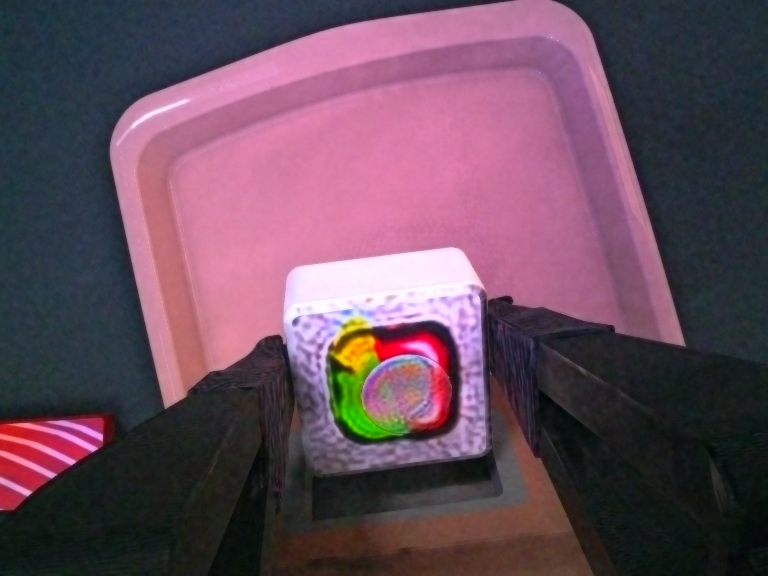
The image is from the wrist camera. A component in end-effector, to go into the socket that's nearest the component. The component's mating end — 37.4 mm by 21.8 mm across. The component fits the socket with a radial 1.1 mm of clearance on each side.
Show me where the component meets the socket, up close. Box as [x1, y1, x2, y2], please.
[130, 126, 580, 576]
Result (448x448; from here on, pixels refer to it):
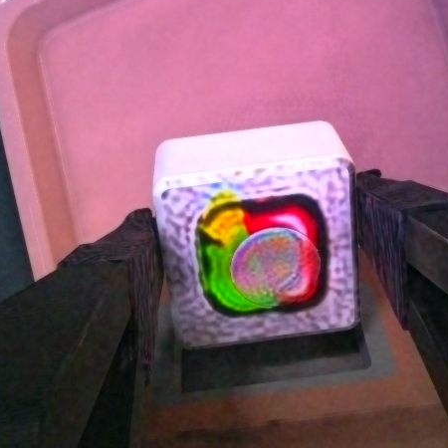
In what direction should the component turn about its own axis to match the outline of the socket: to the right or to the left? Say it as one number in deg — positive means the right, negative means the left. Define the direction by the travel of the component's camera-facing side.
-2
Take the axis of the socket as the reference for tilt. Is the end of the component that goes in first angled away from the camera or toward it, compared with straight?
toward
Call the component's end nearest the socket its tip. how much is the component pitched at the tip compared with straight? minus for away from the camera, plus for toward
+10°
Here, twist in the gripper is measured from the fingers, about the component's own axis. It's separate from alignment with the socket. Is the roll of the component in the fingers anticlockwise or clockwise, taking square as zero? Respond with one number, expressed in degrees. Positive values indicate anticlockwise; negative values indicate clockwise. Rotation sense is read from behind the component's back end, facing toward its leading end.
0
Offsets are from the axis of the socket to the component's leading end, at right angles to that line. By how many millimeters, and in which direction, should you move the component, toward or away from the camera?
3 mm toward the camera
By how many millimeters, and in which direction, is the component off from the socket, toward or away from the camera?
3 mm away from the camera
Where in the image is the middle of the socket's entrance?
[268, 338]
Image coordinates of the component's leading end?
[265, 315]
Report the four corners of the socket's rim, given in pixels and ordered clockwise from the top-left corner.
[175, 311], [351, 289], [373, 369], [173, 394]
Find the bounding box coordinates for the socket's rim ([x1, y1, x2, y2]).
[173, 289, 373, 394]
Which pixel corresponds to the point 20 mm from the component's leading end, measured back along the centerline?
[257, 230]
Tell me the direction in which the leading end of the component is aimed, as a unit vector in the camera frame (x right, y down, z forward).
[0.09, 0.93, 0.36]
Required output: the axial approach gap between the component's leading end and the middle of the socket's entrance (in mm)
3
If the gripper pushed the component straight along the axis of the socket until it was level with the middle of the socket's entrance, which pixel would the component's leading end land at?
[267, 327]
